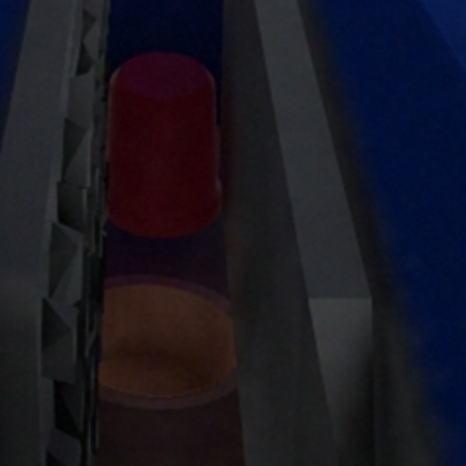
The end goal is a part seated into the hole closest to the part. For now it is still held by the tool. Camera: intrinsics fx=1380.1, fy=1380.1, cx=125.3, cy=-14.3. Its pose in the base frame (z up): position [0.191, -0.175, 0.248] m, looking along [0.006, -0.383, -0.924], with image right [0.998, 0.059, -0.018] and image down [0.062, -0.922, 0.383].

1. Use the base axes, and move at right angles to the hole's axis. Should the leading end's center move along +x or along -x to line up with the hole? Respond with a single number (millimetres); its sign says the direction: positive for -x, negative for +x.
0.3
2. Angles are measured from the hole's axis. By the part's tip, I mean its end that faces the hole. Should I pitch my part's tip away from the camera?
No.
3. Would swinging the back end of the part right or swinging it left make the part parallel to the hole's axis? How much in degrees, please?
Right, 3°
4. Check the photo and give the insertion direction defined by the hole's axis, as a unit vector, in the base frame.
[0.00, -1.00, 0.00]
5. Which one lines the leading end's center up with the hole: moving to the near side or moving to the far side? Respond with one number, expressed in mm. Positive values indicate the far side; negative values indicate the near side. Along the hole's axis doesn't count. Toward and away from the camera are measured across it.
-7.9
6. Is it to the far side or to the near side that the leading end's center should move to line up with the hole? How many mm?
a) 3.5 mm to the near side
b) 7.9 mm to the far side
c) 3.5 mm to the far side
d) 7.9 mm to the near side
d
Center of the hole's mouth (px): (151, 337)
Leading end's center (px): (161, 200)
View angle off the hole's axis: 53°
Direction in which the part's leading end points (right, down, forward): [0.00, 0.89, 0.45]
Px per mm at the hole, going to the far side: 9.5
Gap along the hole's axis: 5.4 mm
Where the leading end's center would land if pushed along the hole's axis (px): (155, 267)
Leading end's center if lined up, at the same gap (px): (157, 266)
